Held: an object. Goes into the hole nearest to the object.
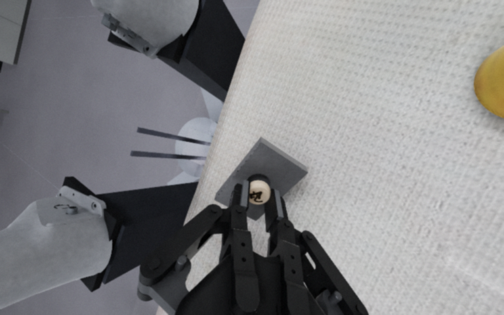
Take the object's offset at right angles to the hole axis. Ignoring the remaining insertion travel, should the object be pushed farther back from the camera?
Yes.
